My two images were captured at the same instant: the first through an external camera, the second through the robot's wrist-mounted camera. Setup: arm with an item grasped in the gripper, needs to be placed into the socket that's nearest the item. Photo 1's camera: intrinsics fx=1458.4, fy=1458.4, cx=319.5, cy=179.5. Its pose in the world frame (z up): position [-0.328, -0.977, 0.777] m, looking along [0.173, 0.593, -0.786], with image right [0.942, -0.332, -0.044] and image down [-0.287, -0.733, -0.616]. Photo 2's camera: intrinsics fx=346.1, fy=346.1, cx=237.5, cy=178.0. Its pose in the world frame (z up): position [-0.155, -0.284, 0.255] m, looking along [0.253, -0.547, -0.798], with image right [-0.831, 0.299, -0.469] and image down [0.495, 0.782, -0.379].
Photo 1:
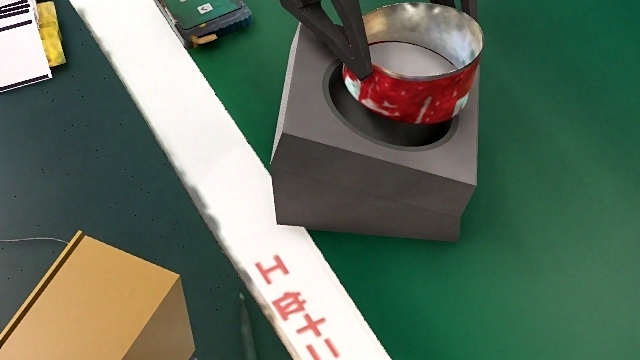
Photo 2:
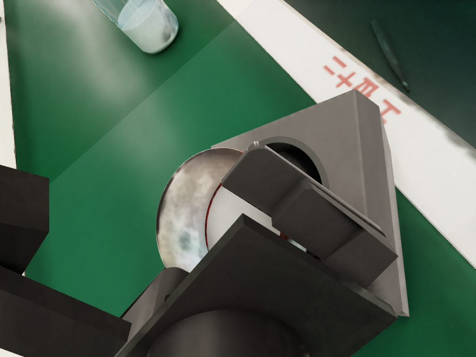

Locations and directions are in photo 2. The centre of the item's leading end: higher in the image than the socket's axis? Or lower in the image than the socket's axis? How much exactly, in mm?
14.8 mm lower
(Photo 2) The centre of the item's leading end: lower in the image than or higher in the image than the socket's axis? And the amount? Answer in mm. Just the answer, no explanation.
14.8 mm lower
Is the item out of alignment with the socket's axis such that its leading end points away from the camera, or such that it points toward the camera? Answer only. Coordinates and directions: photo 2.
Away
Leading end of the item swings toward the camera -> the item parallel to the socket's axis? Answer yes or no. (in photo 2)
Yes
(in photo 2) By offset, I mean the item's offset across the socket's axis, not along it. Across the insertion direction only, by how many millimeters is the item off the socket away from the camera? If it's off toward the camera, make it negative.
+3.4 mm
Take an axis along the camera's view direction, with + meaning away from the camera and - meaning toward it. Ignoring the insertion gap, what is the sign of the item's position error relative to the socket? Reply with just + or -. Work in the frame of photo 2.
+
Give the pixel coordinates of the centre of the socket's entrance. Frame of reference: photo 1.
(391, 100)
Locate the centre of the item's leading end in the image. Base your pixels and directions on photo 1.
(405, 82)
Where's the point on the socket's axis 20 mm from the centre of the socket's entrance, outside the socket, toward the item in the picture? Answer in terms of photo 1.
(400, 77)
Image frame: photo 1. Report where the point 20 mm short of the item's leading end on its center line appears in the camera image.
(411, 59)
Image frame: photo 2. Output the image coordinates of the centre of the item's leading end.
(252, 224)
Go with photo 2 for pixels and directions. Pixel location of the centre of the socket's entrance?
(267, 204)
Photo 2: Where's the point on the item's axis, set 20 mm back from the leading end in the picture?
(232, 221)
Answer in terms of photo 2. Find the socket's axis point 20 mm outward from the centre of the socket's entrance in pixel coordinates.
(245, 199)
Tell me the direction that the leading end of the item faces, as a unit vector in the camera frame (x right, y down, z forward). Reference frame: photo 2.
[0.64, 0.19, 0.75]
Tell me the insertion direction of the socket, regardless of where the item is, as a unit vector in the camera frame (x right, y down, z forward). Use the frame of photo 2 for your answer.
[0.72, 0.19, 0.67]
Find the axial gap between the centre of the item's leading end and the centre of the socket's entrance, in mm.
6.6
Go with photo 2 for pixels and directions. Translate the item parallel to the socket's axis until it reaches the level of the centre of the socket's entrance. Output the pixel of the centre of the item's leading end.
(259, 225)
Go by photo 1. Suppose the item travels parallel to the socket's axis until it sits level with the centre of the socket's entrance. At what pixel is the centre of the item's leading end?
(402, 89)
